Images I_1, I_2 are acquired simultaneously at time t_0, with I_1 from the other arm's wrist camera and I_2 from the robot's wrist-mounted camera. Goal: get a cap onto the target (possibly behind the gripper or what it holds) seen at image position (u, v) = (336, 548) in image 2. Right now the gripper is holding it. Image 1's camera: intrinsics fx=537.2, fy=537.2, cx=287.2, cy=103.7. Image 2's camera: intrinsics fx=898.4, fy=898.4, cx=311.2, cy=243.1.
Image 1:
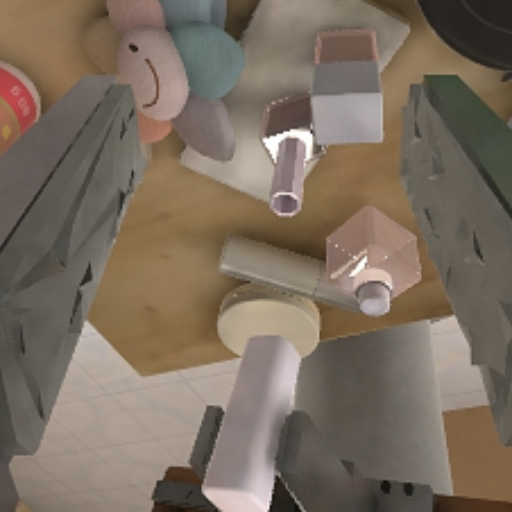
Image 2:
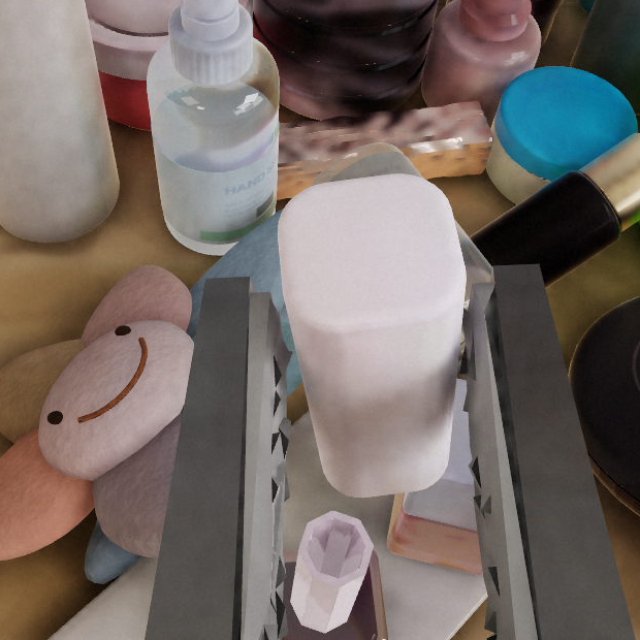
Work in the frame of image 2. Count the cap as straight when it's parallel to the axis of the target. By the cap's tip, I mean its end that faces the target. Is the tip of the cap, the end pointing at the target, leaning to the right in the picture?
Yes
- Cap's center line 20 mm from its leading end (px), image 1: [257, 412]
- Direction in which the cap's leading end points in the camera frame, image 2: [0.09, 0.56, 0.82]
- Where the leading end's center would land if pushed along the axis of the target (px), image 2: [340, 571]
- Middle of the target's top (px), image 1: [285, 204]
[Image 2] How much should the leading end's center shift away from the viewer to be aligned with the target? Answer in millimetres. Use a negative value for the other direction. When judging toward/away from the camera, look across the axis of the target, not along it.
3.8
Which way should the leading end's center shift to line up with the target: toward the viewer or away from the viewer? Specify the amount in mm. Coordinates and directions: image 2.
3.8 mm away
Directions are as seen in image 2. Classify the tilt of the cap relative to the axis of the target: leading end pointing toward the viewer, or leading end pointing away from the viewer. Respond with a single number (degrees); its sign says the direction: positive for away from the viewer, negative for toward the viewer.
3
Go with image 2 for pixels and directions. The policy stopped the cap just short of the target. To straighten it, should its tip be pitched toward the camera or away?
Its tip should be pitched toward the camera.
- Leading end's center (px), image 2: [381, 434]
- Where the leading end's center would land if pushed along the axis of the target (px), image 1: [290, 211]
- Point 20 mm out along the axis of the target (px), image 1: [280, 239]
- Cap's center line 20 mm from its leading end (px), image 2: [376, 363]
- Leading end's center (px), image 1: [273, 349]
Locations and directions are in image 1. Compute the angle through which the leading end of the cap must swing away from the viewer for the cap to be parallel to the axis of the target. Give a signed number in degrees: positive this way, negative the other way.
4
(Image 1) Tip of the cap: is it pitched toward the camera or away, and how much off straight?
Toward, 4°
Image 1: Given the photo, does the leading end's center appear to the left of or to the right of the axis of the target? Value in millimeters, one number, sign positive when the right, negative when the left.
2.4
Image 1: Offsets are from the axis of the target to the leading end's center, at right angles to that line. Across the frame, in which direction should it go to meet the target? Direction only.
left
